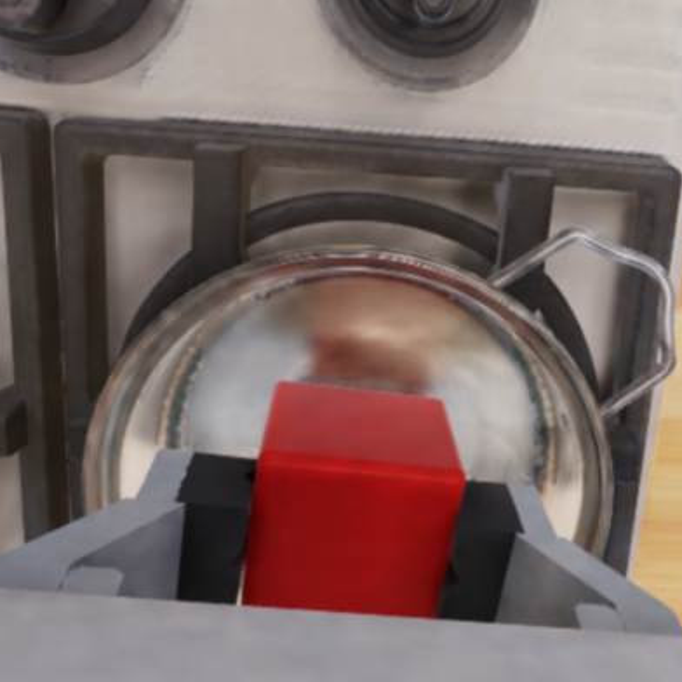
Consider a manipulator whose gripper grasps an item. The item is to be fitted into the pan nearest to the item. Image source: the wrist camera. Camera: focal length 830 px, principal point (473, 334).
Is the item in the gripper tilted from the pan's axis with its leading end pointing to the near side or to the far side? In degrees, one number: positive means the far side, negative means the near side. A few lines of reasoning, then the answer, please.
Leading end at (350, 463)
20 mm back along its center line: (351, 523)
If it were straight, that would be at (340, 516)
The difference has a component of 5.6 px to the far side
At about 5.85 px/mm, that's 5.6 / 5.85 = 1.0 mm
Its tail end leans asin(1.0 / 20) = 3° that way, so its leading end points to the near side
=> -3
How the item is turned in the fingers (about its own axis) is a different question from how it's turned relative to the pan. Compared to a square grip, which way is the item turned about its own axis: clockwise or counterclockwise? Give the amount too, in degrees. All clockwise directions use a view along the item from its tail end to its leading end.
0°
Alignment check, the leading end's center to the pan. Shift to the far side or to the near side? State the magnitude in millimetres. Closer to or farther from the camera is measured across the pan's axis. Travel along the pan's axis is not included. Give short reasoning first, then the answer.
Leading end at (350, 463), pan at (353, 507)
Gap along the axis ≈ 4.7 mm
Pushed straight in, it lands at (352, 452)
Its miss has a component of 53.8 px to the near side
Scale that way ≈ 4.96 px/mm
Offset = 53.8 / 4.96 = 10.8 mm
=> Far side, 10.8 mm
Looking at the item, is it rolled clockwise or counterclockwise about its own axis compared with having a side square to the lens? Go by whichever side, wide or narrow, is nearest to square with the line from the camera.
Clockwise
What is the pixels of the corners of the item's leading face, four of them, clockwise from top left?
(274, 376), (446, 396), (418, 542), (256, 528)
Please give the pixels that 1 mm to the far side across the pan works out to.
4.9
